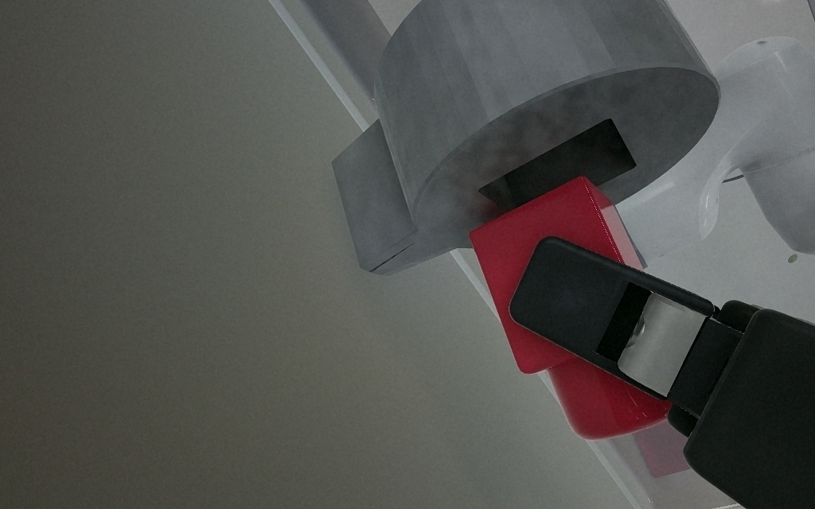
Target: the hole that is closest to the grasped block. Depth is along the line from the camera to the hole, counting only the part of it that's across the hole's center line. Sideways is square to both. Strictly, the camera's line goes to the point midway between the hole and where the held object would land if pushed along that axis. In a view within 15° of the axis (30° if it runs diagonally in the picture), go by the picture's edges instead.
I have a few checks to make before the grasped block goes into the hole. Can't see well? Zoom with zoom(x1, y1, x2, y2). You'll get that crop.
zoom(290, 30, 730, 470)
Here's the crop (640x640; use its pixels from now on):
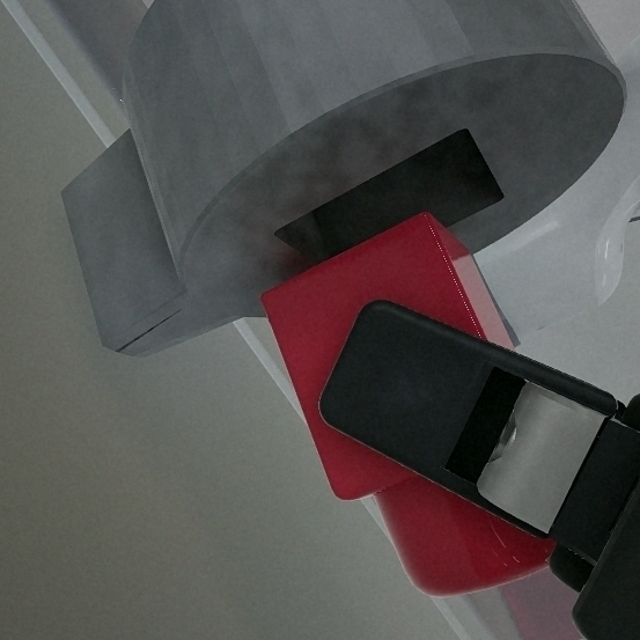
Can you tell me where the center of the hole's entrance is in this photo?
(394, 214)
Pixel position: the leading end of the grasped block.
(367, 270)
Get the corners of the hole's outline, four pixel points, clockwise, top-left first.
(271, 233), (466, 126), (505, 198), (341, 280)
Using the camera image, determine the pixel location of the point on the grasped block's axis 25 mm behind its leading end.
(420, 397)
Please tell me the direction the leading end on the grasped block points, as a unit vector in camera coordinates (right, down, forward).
[-0.30, -0.90, 0.30]
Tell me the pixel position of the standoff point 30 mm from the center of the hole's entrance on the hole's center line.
(466, 373)
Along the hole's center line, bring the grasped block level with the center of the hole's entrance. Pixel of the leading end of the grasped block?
(359, 252)
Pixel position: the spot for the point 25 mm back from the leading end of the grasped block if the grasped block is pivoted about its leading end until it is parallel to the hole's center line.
(420, 396)
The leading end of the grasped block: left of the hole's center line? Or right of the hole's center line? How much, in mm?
8.1 mm left
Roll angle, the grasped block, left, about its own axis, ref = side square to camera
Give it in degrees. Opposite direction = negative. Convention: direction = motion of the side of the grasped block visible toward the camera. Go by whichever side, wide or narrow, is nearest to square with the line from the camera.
+13
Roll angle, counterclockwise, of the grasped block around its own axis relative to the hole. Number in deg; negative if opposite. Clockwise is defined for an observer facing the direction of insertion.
+1
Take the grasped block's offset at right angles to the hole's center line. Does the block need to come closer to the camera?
Yes.
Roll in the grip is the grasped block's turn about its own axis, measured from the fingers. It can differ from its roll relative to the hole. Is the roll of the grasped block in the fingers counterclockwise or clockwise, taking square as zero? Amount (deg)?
0 degrees
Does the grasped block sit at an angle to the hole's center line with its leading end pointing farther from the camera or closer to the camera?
closer
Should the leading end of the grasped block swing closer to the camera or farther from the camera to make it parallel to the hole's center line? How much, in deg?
4 degrees farther
